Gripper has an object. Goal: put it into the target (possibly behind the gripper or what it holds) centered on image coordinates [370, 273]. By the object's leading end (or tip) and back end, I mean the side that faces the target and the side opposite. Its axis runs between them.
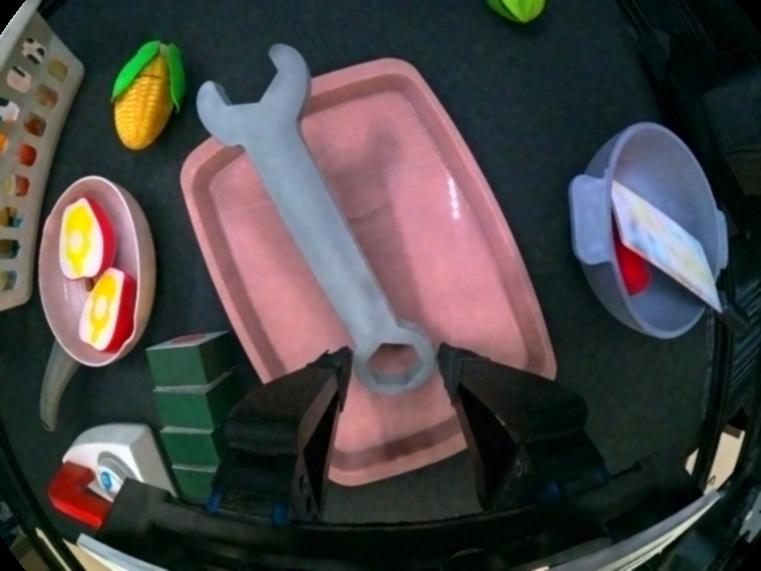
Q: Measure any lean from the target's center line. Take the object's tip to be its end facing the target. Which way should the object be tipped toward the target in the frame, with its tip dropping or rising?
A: dropping
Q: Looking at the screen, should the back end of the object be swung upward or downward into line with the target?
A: upward
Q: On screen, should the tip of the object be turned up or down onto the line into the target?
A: down
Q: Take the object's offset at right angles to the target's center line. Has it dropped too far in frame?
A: No
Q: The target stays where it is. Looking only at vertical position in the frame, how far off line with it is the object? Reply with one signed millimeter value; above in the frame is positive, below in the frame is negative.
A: +14 mm
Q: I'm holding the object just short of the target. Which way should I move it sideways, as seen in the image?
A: Right.
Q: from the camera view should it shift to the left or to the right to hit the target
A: to the right
